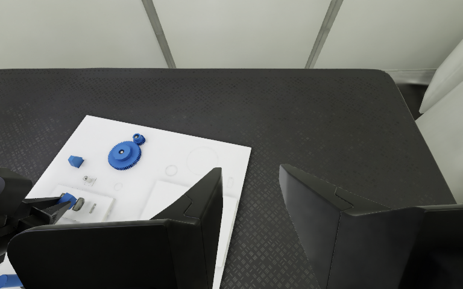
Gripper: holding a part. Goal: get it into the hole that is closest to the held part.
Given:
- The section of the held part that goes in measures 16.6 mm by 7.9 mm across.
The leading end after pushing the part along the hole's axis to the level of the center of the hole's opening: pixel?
(77, 207)

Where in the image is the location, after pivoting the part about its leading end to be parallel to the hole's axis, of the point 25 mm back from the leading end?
(60, 201)

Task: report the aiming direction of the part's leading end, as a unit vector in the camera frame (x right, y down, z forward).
[-0.20, 0.57, 0.79]

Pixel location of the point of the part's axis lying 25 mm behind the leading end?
(64, 199)

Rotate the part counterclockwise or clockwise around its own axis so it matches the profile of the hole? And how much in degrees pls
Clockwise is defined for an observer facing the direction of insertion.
Unclear from this view: probably between 0.0° and 29.0° counterclockwise. I'd look again from closer, or from another side.

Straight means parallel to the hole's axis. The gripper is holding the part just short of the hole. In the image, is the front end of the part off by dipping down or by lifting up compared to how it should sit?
down

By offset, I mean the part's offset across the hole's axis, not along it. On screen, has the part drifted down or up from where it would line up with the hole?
Down

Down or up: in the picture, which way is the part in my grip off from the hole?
down

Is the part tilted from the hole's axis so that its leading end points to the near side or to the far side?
Far side

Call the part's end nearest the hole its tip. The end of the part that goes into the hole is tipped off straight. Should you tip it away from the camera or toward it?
toward

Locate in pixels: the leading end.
(71, 205)

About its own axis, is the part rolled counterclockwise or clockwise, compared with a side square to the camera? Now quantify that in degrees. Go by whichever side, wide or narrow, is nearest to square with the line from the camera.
Can't tell exactly from this view: probably between 4.0° counterclockwise and 33.0° counterclockwise. I'd look again from closer, or from another side.

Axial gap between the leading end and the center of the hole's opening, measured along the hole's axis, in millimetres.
Can't tell exactly from this far: about 2 to 50 mm. A closer look would settle it.
